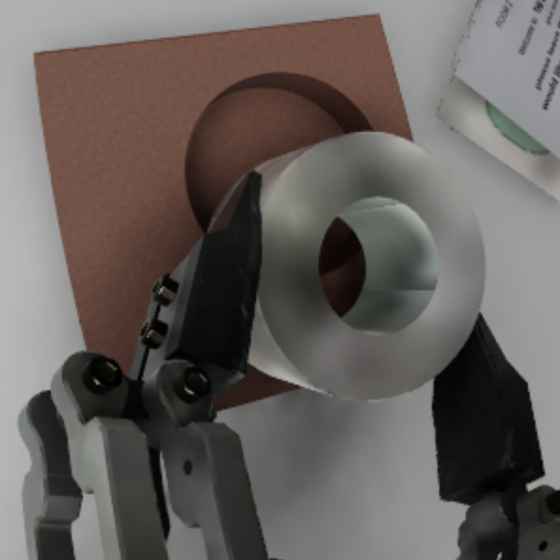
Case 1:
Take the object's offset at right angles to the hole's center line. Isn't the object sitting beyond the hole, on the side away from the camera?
No
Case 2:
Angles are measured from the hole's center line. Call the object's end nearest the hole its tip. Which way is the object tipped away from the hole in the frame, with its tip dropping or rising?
rising
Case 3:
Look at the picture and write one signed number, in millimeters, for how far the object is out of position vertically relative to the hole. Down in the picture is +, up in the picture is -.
+28 mm
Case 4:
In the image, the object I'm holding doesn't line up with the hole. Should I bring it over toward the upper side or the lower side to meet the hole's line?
upper
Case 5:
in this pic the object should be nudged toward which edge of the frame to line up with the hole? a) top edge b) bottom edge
a
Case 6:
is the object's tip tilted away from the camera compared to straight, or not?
no
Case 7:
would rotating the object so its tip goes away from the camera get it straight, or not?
yes
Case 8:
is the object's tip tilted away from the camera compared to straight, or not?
no
